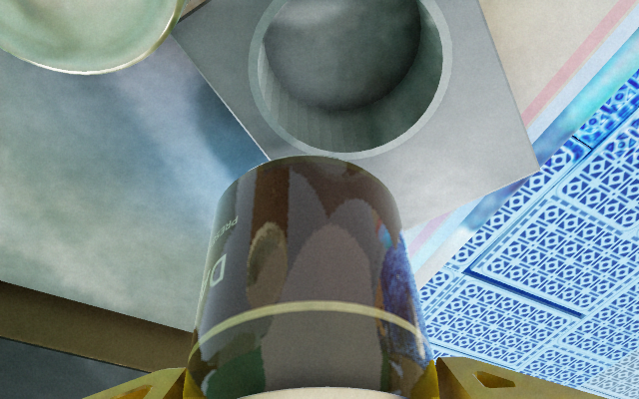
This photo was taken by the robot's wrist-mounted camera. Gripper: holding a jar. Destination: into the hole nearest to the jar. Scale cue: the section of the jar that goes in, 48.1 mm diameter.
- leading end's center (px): [306, 218]
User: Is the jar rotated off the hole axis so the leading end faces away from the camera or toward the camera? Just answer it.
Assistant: toward
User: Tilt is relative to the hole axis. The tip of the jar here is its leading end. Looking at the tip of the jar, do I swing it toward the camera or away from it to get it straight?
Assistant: Away
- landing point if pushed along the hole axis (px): [305, 164]
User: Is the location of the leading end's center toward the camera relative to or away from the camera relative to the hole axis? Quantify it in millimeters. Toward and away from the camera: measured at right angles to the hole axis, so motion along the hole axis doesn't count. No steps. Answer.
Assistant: away, 28 mm
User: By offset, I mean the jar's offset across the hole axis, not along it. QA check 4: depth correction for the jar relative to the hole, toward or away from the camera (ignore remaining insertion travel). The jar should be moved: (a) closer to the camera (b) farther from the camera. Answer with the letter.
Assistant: a
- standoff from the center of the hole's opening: 27 mm
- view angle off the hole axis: 23°
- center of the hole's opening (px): [350, 73]
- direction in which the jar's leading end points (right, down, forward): [-0.04, -0.68, 0.73]
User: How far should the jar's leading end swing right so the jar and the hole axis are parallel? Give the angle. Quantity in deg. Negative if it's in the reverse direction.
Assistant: 0
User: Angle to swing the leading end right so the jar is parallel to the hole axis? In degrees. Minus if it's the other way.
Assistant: 0
